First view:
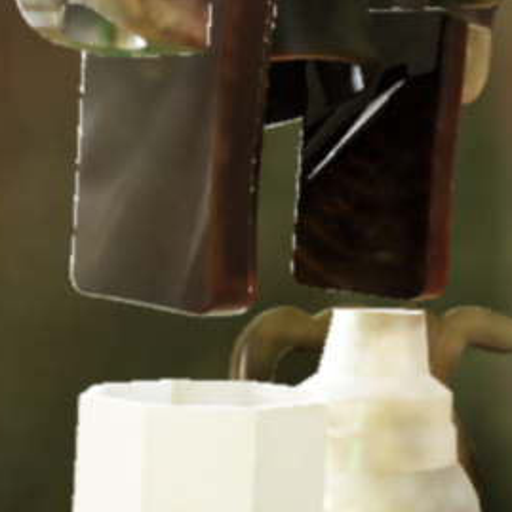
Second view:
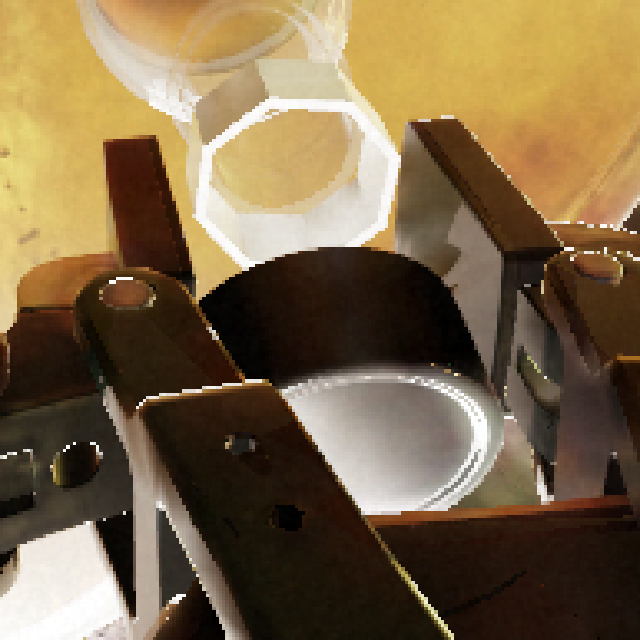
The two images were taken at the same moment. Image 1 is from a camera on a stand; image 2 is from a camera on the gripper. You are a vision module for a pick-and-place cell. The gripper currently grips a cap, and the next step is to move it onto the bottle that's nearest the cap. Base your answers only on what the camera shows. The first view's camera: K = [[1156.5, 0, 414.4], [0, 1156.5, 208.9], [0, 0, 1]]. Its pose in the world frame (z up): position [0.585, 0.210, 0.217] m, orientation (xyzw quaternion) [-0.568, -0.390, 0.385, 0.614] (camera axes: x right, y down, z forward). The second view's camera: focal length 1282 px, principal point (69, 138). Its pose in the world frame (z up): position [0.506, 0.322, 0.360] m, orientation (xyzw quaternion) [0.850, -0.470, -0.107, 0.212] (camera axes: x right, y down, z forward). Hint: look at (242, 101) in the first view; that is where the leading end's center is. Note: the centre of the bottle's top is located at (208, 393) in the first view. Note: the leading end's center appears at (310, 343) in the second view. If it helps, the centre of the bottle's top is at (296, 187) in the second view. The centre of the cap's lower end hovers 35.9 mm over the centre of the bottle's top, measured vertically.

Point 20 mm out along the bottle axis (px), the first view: (217, 226)
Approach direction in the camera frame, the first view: [-0.04, 1.00, -0.05]
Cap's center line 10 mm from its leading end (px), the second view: (330, 412)
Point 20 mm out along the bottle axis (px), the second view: (324, 263)
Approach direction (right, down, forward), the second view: [-0.02, -0.46, 0.89]
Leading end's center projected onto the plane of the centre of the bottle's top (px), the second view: (264, 193)
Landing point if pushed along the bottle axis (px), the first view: (228, 389)
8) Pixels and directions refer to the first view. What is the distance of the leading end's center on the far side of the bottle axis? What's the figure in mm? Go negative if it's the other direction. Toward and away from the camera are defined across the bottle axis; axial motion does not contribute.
4
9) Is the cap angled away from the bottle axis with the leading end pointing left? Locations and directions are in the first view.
No
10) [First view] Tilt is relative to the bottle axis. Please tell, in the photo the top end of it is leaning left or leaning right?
left
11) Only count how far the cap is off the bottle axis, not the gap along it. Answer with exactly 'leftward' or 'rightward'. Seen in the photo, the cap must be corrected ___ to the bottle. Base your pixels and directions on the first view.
leftward
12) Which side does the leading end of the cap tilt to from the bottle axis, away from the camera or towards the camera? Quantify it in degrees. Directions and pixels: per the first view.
7.3° towards
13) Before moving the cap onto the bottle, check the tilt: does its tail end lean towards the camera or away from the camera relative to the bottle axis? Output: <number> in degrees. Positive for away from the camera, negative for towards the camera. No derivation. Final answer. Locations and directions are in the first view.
7.3
